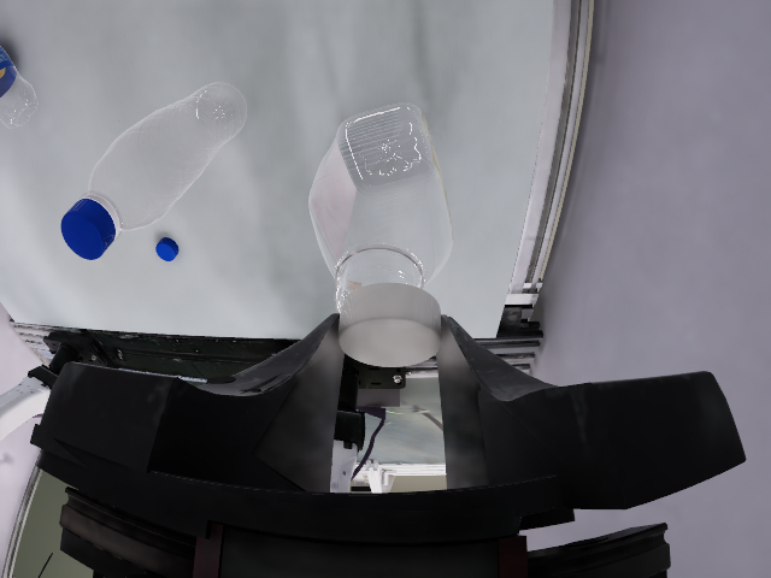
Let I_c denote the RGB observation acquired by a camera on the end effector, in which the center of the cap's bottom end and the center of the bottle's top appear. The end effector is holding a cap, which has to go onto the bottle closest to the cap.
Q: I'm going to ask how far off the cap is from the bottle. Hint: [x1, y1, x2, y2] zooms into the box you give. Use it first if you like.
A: [280, 220, 490, 430]
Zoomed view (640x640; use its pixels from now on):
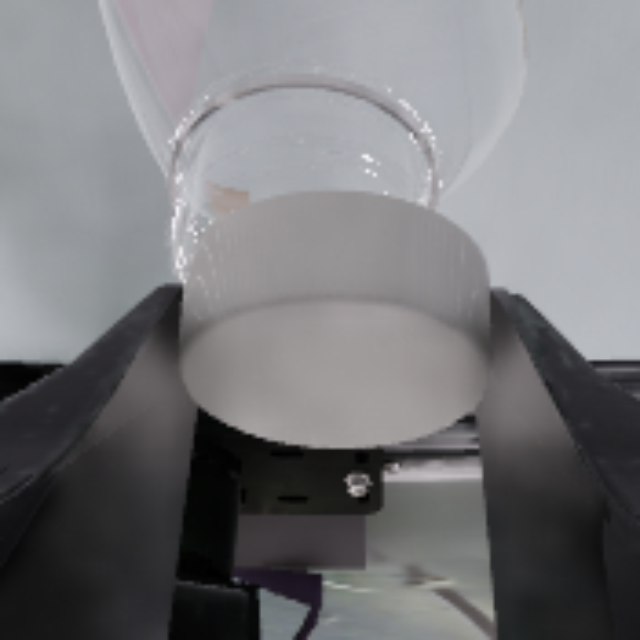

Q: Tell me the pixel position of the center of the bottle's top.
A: [298, 264]

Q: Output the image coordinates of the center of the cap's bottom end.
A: [337, 284]

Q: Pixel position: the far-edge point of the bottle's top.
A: [296, 348]

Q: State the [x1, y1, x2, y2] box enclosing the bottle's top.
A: [173, 166, 425, 348]

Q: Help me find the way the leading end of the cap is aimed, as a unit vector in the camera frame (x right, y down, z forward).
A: [0.03, -0.79, 0.61]

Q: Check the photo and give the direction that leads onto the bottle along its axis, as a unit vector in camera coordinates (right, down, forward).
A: [0.03, -0.67, 0.74]

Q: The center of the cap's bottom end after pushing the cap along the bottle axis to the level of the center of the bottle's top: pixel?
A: [337, 254]

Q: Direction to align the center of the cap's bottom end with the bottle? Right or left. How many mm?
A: Left, 5.6 mm

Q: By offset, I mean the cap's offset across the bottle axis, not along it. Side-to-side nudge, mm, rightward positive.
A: -5.6 mm

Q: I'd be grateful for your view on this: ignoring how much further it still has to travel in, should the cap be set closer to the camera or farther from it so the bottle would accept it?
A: farther

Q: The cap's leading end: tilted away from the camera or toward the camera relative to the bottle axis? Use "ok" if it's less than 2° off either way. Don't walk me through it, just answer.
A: Toward

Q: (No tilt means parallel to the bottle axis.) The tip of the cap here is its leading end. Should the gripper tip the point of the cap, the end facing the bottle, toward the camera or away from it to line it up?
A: Away from it
